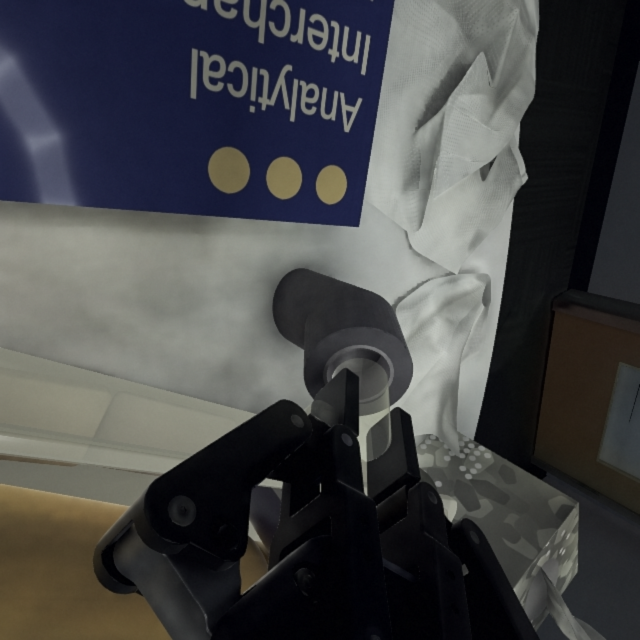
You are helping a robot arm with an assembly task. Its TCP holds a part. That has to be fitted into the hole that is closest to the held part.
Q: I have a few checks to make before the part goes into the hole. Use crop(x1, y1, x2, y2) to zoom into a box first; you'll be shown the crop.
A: crop(260, 300, 420, 460)
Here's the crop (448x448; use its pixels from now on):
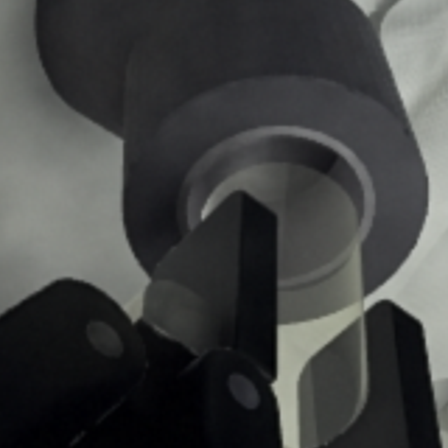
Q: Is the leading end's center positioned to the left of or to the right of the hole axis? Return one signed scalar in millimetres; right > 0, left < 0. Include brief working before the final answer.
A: Leading end at [279, 229], hole at [275, 209]
Gap along the axis ≈ 4.8 mm
Pushed straight in, it lands at [276, 212]
Its miss has a component of 0.7 px right
Scale that way ≈ 5.88 px/mm
Offset = 0.7 / 5.88 = 0.1 mm
Answer: 0.1
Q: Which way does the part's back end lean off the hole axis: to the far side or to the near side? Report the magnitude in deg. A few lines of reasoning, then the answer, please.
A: If it were straight, the part would be seen about 38° from end-on
It's seen about 36° from end-on
Its back end leans 38 - 36 = 2° to the near side, so its leading end points to the far side
Answer: Near side, 2°
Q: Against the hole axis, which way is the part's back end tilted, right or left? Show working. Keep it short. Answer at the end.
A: Leading end at [279, 229]
30 mm back along its center line: [278, 352]
If it were straight, that would be at [299, 354]
The difference has a component of 21.0 px left
At about 6.9 px/mm, that's 21.0 / 6.9 = 3.0 mm
Its back end leans asin(3.0 / 30) = 6° that way, so its leading end points right
Answer: Left
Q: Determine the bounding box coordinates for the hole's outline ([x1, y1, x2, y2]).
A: [187, 135, 364, 279]
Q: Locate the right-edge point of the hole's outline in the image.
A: [364, 196]
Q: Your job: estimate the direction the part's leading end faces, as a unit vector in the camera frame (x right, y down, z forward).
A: [0.09, -0.47, 0.88]
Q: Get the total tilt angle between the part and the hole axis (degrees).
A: 6°
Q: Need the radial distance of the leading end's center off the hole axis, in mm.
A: 0.5 mm
